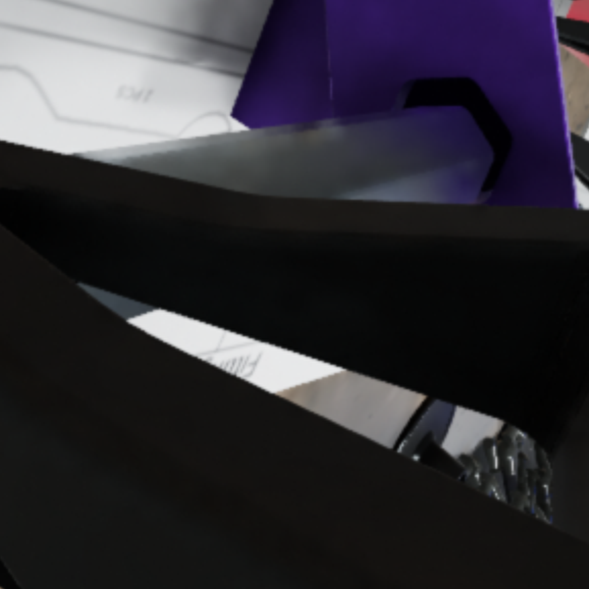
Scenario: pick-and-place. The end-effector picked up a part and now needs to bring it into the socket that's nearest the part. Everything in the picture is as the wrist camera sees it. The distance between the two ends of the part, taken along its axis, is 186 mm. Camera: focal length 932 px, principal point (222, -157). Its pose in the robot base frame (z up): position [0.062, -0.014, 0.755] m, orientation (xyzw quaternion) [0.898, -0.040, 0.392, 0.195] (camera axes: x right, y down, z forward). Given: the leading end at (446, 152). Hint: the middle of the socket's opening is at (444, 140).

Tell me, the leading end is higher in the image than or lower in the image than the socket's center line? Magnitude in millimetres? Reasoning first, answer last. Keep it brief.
Leading end at (446, 152), socket at (444, 140)
Gap along the axis ≈ 3.0 mm
Pushed straight in, it lands at (448, 151)
Its miss has a component of 11.0 px down in the image
Scale that way ≈ 5.71 px/mm
Offset = 11.0 / 5.71 = 1.9 mm
Answer: 1.9 mm lower
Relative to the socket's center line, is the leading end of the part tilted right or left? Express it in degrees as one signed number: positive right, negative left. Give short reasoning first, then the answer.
Leading end at (446, 152)
50 mm back along its center line: (293, 188)
If it were straight, that would be at (400, 195)
The difference has a component of 110.8 px left
At about 7.31 px/mm, that's 110.8 / 7.31 = 15.2 mm
Its rear end leans asin(15.2 / 50) = 18° that way, so its leading end points right
Answer: 18
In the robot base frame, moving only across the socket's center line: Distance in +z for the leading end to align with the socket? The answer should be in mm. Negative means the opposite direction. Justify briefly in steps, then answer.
Move right ≈ -0.6 mm, along [0.43, 0.27, 0.86]
Move down in the image ≈ -1.9 mm, along [-0.36, -0.82, 0.44]
z: -0.6 × 0.86 + -1.9 × 0.44 = -1.4 mm
Answer: -1.4
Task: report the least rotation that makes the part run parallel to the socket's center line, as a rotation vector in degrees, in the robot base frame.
[6, 14, -8]
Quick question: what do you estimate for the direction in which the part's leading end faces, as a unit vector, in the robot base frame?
[0.92, -0.39, 0.01]
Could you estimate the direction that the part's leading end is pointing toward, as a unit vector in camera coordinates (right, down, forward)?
[0.61, 0.16, 0.78]
